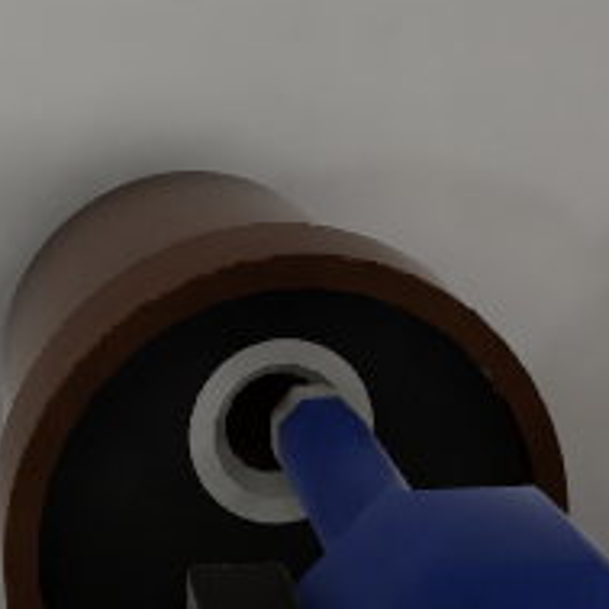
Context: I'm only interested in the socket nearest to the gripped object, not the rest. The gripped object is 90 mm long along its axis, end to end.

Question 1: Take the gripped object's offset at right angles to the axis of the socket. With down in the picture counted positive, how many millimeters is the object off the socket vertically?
-2 mm

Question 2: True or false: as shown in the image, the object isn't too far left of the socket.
True

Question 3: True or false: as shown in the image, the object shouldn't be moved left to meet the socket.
False

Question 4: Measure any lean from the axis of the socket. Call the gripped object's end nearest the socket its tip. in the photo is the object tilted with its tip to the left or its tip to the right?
right

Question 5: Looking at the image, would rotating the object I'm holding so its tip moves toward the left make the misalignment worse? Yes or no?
No

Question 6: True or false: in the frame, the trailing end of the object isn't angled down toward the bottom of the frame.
True
